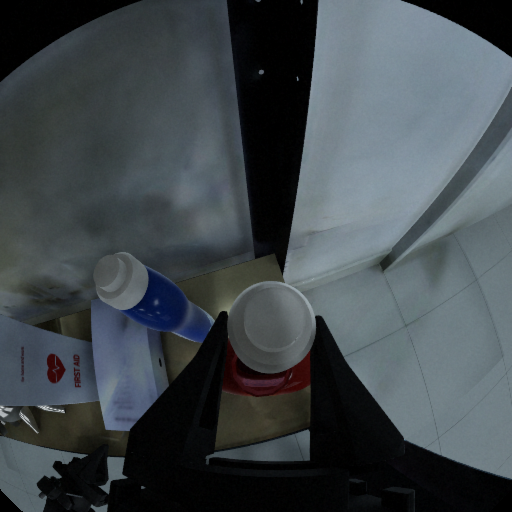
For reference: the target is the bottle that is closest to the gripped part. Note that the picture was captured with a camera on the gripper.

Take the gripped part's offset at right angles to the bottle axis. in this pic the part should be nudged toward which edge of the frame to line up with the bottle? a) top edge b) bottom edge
b

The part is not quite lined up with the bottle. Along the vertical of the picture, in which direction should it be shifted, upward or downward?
Downward

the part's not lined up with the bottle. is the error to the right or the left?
to the right

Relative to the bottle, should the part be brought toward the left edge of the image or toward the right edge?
It should be brought toward the left edge.

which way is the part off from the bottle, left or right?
right

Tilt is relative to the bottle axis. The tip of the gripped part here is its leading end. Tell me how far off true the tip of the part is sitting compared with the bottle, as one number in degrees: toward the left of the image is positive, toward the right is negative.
2°

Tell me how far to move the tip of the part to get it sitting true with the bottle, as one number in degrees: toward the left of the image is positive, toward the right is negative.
-2°

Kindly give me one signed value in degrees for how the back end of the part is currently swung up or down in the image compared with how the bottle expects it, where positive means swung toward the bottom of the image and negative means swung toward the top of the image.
-4°
